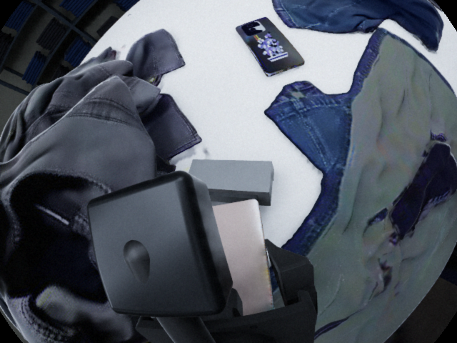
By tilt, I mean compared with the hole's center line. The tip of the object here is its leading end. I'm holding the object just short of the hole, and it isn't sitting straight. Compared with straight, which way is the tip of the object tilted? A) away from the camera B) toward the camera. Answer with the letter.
A
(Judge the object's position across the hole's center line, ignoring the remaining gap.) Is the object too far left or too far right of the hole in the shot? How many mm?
Right, 2 mm
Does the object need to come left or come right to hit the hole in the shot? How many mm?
Left, 2 mm
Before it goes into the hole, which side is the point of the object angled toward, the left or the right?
It's angled toward the left.
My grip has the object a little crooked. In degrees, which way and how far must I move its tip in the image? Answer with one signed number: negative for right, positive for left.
-15°
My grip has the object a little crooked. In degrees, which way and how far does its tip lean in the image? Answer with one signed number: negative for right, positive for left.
15°
